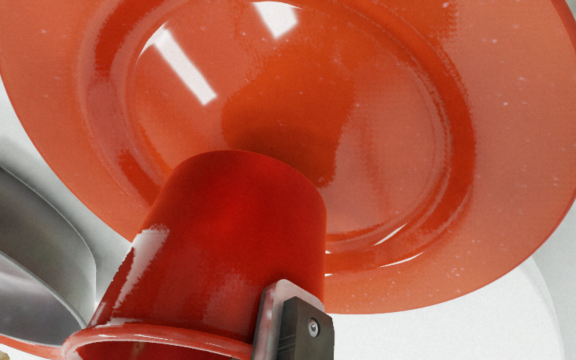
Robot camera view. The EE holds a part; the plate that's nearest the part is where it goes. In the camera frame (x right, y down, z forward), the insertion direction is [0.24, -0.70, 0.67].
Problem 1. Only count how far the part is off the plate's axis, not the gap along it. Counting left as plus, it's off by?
2.6 mm

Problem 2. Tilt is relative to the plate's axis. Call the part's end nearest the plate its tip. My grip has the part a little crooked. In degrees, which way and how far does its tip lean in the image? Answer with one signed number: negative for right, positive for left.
6°

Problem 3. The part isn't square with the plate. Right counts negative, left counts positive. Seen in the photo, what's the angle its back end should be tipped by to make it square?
6°

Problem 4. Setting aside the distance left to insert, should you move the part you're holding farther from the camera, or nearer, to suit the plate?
Nearer

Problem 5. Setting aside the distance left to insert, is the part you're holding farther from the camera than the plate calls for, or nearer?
Farther
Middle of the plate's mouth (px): (260, 185)
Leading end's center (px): (246, 206)
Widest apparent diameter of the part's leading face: 160 px
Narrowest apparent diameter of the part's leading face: 98 px
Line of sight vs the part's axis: 53°
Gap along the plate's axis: 6.6 mm
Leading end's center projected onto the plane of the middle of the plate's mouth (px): (250, 196)
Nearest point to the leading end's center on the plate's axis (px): (256, 195)
